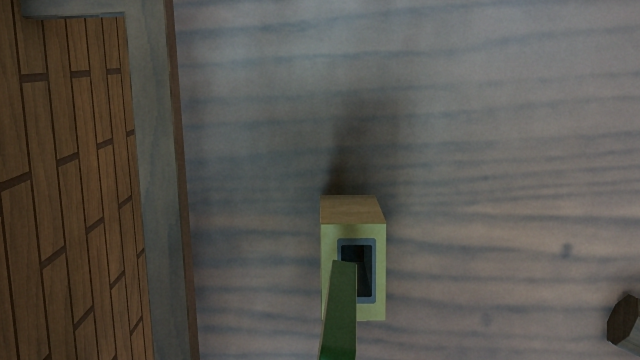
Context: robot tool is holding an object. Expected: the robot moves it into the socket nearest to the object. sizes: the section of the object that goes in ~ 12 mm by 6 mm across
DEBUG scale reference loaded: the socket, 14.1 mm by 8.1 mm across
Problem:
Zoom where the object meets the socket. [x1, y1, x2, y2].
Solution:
[270, 210, 420, 360]
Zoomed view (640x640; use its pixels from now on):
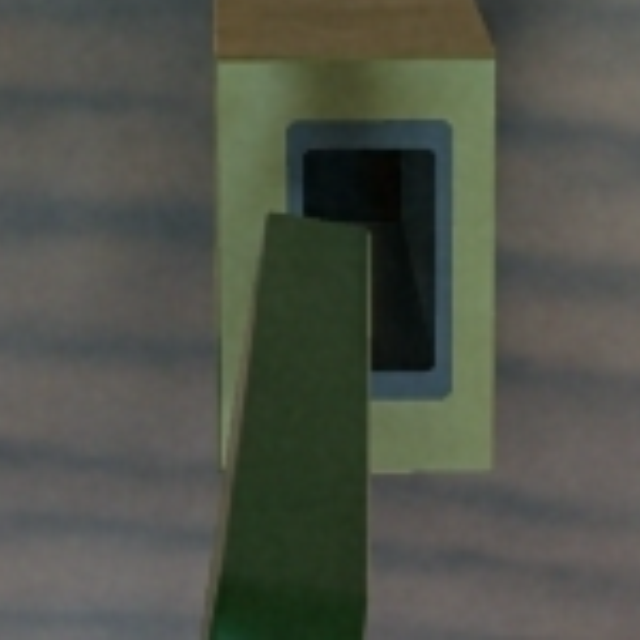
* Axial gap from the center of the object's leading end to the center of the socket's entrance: 11.0 mm

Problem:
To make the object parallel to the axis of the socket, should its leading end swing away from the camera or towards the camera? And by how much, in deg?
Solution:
2 deg towards
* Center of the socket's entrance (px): (369, 261)

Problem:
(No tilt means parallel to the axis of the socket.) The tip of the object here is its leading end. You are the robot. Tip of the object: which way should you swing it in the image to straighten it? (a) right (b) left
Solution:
b

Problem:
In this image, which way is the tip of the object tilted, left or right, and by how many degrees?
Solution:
Right, 3 degrees
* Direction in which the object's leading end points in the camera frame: [0.05, -0.14, 0.99]
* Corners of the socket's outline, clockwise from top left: (303, 148), (436, 148), (435, 372), (303, 373)

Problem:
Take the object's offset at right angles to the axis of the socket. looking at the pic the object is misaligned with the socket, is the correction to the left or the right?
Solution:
to the right
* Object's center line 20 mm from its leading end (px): (293, 416)
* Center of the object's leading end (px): (302, 309)

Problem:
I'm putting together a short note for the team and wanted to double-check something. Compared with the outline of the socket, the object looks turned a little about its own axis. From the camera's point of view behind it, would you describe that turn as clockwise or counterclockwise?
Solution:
Clockwise
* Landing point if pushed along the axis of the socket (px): (296, 255)
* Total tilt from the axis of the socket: 3 deg
